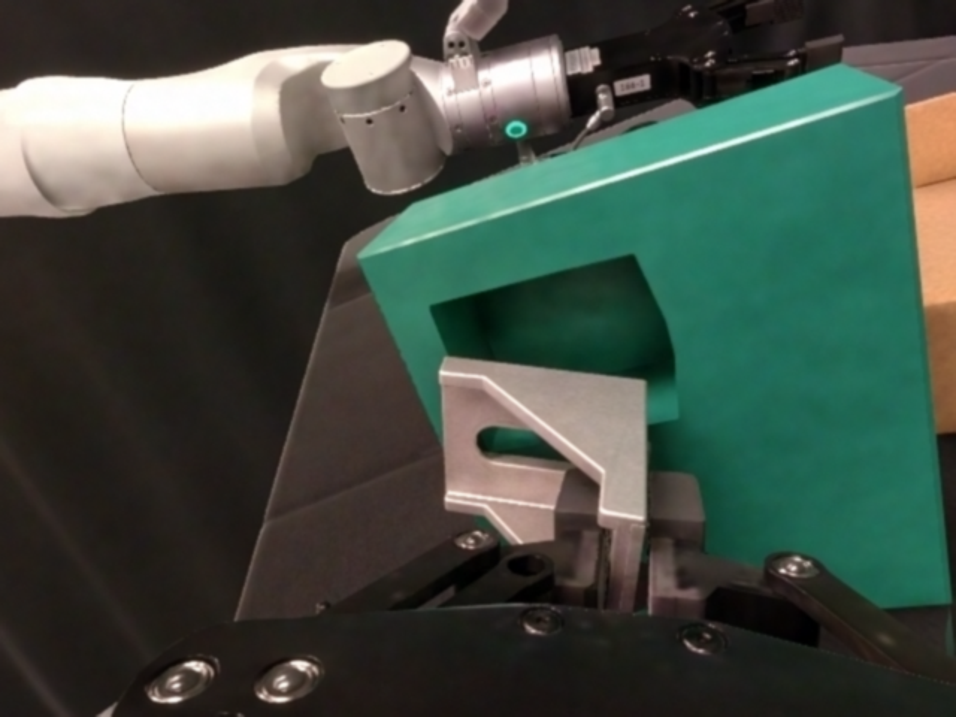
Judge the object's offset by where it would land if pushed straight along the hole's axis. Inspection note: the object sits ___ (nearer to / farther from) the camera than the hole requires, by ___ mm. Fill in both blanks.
Farther from, 17.1 mm

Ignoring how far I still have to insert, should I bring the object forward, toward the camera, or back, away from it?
I should bring it forward.

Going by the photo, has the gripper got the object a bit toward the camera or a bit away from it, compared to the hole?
A bit away from the camera, 17.1 mm.

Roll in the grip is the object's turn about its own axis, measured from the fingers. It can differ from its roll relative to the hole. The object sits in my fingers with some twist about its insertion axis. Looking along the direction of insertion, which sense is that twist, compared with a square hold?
Clockwise

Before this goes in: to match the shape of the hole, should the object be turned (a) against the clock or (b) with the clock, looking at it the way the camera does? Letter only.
a

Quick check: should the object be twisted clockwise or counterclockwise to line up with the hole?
counterclockwise

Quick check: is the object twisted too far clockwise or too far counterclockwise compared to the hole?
clockwise
